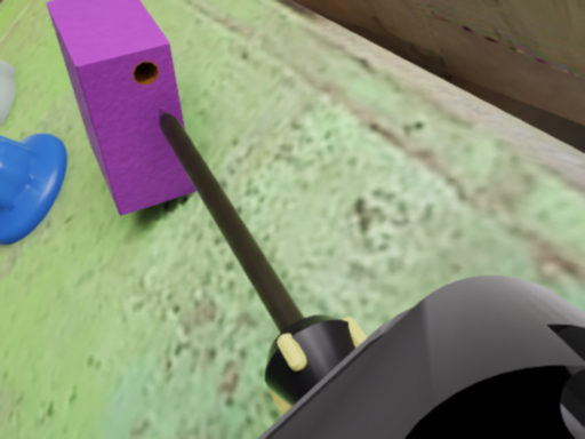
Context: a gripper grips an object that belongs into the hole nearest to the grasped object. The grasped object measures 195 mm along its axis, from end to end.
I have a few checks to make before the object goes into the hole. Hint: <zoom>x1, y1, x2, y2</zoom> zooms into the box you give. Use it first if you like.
<zoom>90, 20, 250, 180</zoom>
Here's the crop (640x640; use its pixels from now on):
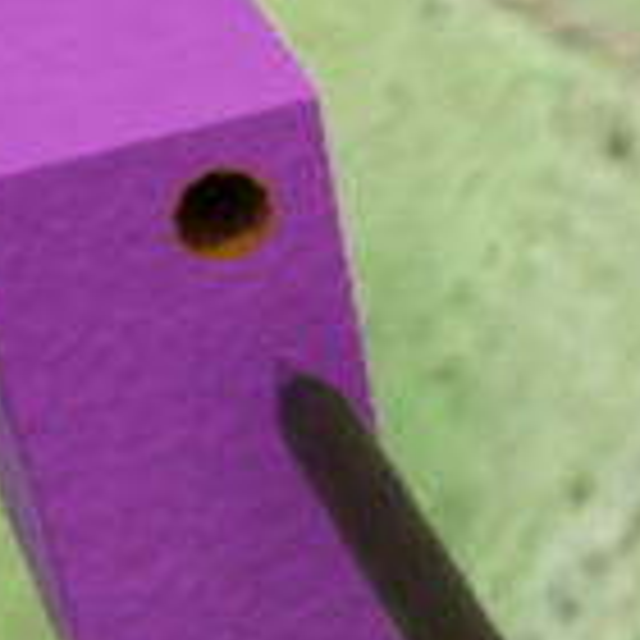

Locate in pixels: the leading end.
[274, 353]

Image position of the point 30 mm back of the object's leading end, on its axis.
[407, 569]

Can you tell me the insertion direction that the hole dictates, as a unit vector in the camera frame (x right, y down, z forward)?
[-0.43, -0.62, 0.66]

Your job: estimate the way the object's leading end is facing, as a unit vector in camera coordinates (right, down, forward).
[-0.44, -0.60, 0.67]

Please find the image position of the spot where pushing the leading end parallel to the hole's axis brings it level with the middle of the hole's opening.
[248, 307]

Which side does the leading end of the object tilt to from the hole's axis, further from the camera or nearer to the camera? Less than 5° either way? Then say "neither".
neither

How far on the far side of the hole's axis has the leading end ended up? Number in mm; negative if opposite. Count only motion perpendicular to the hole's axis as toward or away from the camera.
8.1

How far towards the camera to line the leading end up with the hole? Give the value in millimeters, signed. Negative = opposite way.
8.1

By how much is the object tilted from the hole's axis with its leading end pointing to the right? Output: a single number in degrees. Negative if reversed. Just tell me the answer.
-1

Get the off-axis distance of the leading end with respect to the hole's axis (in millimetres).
8.3 mm
